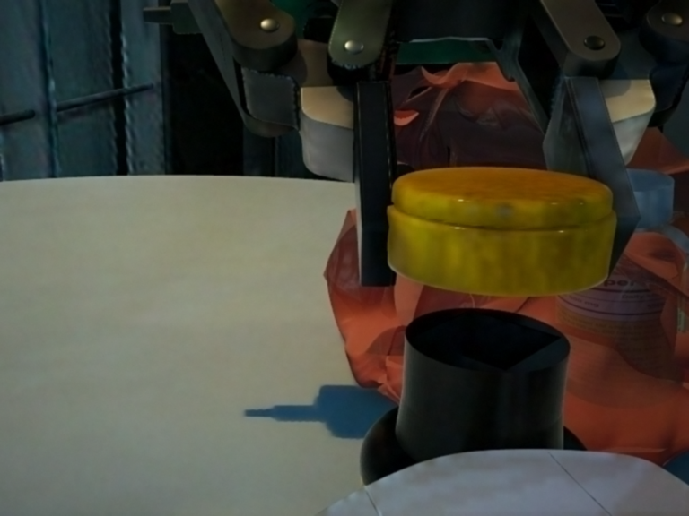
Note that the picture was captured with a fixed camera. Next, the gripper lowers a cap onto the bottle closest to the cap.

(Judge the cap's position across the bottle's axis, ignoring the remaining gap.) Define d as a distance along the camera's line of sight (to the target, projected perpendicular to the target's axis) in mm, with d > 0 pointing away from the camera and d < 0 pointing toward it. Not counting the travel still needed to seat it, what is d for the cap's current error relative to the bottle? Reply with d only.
-2.2

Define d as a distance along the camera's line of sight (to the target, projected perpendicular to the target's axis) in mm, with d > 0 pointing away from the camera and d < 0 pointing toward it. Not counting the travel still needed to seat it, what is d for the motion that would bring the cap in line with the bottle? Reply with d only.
2.2

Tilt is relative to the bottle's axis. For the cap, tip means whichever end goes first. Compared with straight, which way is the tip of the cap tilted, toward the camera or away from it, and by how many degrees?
Toward the camera, 2°
